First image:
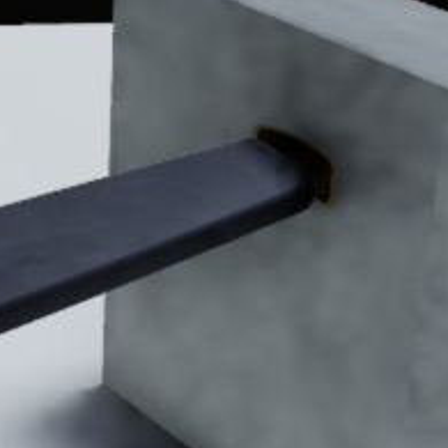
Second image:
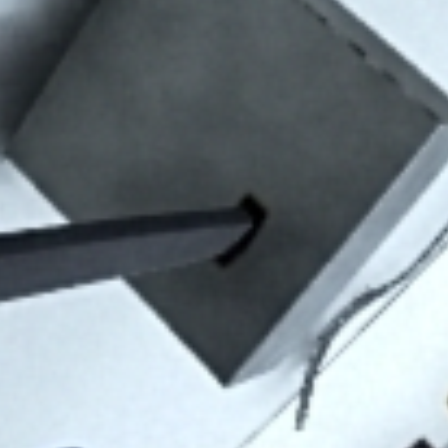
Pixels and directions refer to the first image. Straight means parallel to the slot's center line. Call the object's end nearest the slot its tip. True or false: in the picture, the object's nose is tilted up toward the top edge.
True

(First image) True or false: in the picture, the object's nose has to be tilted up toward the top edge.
False

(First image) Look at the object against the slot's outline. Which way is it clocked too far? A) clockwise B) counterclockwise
A

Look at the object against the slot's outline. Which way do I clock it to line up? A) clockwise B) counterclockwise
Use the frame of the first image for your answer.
B

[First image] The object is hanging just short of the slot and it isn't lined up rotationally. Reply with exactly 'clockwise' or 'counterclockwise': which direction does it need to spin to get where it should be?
counterclockwise
